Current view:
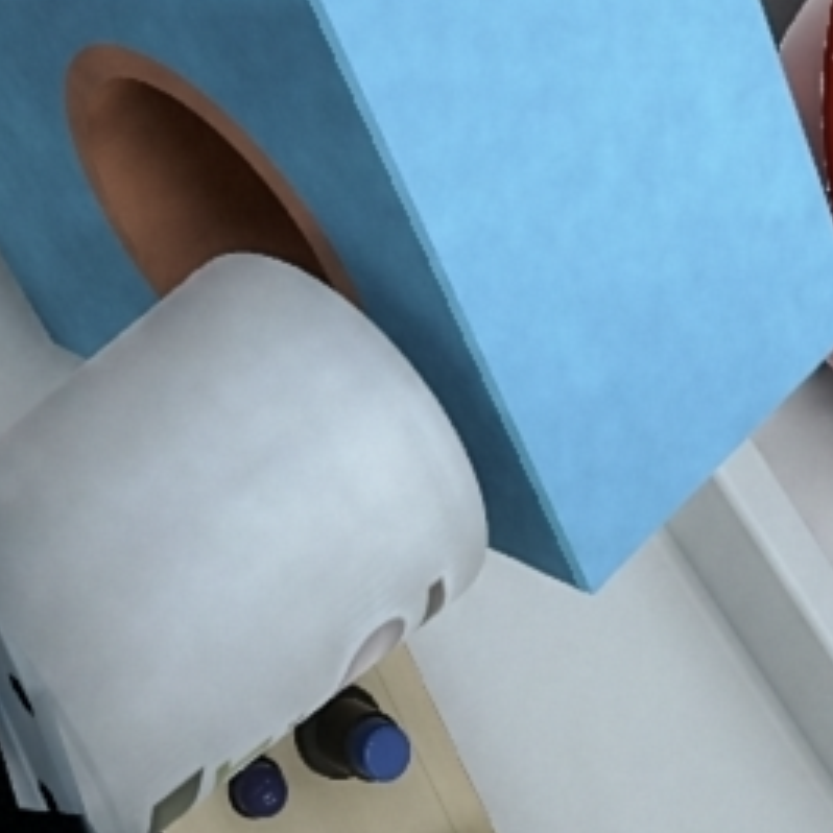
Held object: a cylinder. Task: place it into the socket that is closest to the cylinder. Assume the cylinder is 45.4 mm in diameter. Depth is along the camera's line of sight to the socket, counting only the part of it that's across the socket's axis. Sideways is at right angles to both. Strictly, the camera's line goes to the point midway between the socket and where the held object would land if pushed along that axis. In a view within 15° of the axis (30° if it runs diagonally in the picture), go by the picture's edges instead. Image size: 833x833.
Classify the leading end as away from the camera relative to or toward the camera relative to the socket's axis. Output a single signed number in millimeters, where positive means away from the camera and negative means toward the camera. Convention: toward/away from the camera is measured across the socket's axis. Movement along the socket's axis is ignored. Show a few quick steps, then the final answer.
Leading end at [328, 426], socket at [212, 246]
Gap along the axis ≈ 6.2 mm
Pushed straight in, it lands at [367, 392]
Its miss has a component of 29.4 px toward the camera
Scale that way ≈ 3.15 px/mm
Offset = 29.4 / 3.15 = 9.3 mm
=> -9.3

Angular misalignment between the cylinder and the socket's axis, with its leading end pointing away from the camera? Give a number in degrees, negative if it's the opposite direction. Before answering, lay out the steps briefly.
If it were straight, the cylinder would be seen about 70° from end-on
It's seen about 63° from end-on
Its tail end leans 70 - 63 = 7° toward the camera, so its leading end points away from the camera
=> 7

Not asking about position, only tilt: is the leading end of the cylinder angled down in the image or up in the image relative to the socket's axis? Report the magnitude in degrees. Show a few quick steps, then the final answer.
Leading end at [328, 426]
30 mm back along its center line: [124, 590]
If it were straight, that would be at [123, 602]
The difference has a component of 10.8 px up in the image
At about 9.86 px/mm, that's 10.8 / 9.86 = 1.1 mm
Its tail end leans asin(1.1 / 30) = 2° that way, so its leading end points down in the image
=> Down, 2°
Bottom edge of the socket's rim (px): [338, 403]
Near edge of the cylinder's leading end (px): [420, 372]
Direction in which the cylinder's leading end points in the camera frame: [0.74, -0.48, 0.48]
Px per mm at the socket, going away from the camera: 3.0
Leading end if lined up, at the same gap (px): [173, 276]
